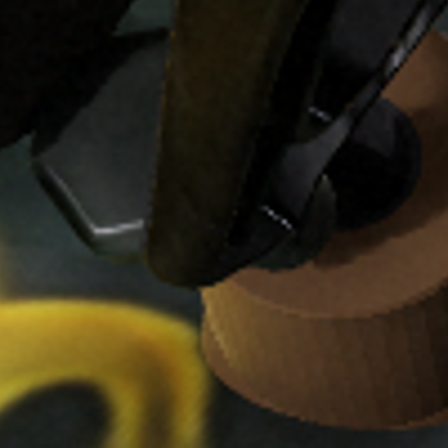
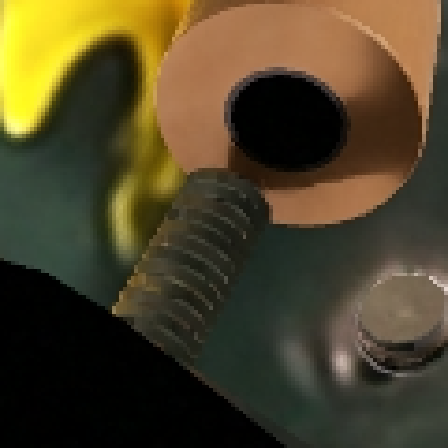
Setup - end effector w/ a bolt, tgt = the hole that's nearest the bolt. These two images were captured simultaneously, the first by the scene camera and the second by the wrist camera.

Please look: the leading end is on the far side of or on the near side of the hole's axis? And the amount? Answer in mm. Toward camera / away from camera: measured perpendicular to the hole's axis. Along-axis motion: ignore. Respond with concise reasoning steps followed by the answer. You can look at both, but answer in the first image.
The first image: leading end at [282, 214], hole at [343, 160]
The second image: leading end at [231, 192], hole at [286, 122]
Let g be the gap along the axis, d the offset away from the first image's camera, and s the offset to the right in the first image
s ≈ -5.6 mm
In the first image it looks -3.1 mm out along the axis: 0.46 g + 0.89 d + 0.01 s = -3.1
In the second image it looks 8.3 mm out along the axis: 0.61 g - 0.73 d - 0.31 s = 8.3
Solving: g = 4.1 mm, d = -5.5 mm
So: 5.5 mm to the near side

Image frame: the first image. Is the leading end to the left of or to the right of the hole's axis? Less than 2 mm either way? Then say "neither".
left

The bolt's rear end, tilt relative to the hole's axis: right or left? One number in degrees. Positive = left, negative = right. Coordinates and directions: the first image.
+14

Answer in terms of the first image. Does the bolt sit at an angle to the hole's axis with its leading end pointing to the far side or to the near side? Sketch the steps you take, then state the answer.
Leading end at [282, 214]
30 mm back along its center line: [160, 149]
If it were straight, that would be at [236, 31]
The difference has a component of 85.3 px to the near side
At about 12.06 px/mm, that's 85.3 / 12.06 = 7.1 mm
Its rear end leans asin(7.1 / 30) = 14° that way, so its leading end points to the far side
So: far side
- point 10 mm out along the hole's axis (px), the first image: [330, 101]
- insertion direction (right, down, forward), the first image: [0.18, 0.41, 0.90]
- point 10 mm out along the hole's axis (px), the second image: [265, 186]
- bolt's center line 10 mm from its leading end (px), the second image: [187, 273]
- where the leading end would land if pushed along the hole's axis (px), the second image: [240, 166]
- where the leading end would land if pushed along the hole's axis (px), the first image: [288, 237]
